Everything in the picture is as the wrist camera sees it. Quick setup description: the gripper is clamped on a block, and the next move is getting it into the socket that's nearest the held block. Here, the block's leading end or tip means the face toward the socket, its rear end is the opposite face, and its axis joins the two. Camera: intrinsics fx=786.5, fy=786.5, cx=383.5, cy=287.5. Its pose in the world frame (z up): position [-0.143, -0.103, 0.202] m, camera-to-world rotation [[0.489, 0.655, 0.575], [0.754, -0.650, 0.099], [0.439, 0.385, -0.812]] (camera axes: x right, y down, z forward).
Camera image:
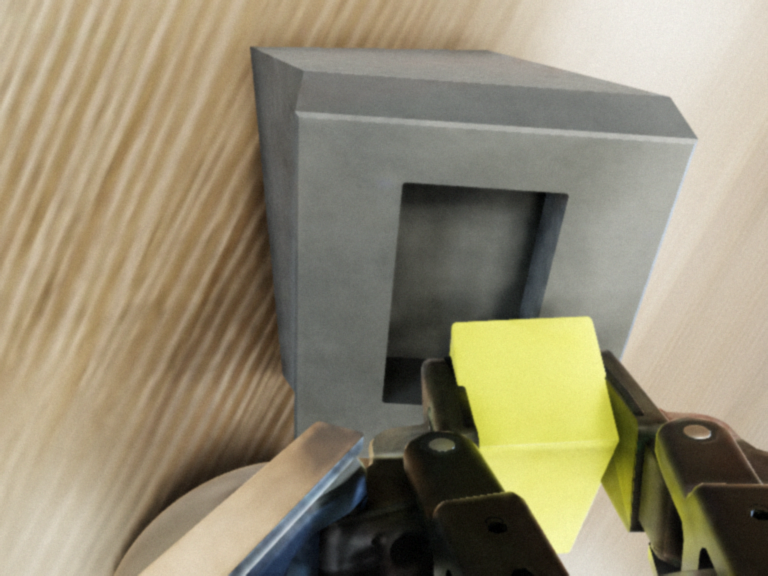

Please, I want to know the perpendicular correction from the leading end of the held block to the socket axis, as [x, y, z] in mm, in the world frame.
[-20.7, 0.3, -1.2]
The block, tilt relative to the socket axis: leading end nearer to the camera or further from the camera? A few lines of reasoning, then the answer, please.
If it were straight, the block would be seen about 46° from end-on
It's seen about 60° from end-on
Its rear end leans 60 - 46 = 14° further from the camera, so its leading end points nearer to the camera
Answer: nearer
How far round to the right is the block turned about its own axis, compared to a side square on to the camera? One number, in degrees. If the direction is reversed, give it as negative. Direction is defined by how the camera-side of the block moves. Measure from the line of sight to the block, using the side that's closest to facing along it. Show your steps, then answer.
Across its leading end, its midline runs from (446, 394) to (568, 388)
Square to the camera, that would run from (446, 400) to (569, 382)
So it's rolled about 10° to the right
Answer: 10
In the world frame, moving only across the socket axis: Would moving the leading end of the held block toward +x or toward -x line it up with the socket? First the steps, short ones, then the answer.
Move to the right ≈ -7.0 mm, along [0.32, 0.82, 0.47]
Move further from the camera ≈ -19.5 mm, along [0.94, -0.31, -0.11]
x: -7.0 × 0.32 + -19.5 × 0.94 = -20.6 mm
Answer: -x
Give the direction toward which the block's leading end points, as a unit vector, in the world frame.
[-0.18, 0.54, -0.82]
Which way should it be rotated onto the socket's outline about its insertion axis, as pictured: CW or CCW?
CW
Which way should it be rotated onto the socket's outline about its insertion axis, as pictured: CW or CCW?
CW
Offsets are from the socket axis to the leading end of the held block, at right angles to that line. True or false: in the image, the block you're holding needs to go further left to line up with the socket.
True
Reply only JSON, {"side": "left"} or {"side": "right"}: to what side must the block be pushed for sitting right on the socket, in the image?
{"side": "left"}
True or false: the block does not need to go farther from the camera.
True
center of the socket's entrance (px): (465, 309)
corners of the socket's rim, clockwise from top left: (402, 182), (569, 193), (515, 410), (380, 402)
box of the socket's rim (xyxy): [380, 182, 569, 410]
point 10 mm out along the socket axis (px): (468, 337)
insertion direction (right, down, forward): [0.01, -0.61, 0.79]
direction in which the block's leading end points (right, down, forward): [-0.04, -0.78, 0.62]
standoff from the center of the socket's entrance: 8.8 mm
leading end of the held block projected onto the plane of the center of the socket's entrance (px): (503, 365)
